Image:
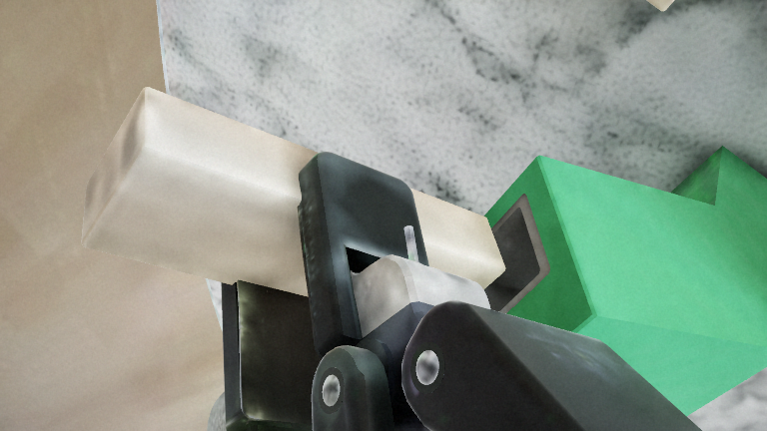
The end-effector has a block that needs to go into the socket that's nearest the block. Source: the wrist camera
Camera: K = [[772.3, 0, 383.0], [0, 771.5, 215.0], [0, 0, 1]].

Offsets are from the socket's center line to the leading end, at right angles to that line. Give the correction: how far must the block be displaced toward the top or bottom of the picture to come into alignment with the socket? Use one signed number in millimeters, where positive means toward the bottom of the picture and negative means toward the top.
-2 mm
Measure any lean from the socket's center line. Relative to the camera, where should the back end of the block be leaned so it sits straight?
Away from the camera
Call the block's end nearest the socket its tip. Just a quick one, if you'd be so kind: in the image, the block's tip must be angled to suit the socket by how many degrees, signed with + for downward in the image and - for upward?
-5.3°
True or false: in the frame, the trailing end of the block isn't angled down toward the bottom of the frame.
True
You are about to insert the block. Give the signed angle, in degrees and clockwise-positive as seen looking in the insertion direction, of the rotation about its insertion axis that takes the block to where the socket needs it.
+4.0°
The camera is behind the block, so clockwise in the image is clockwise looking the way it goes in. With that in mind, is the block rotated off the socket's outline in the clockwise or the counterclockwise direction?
It's rotated off in the counterclockwise direction.
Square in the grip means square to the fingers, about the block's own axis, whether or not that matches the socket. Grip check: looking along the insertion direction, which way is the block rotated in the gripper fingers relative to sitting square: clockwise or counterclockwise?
Counterclockwise
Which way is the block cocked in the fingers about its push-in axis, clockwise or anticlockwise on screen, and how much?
anticlockwise, 5.3°
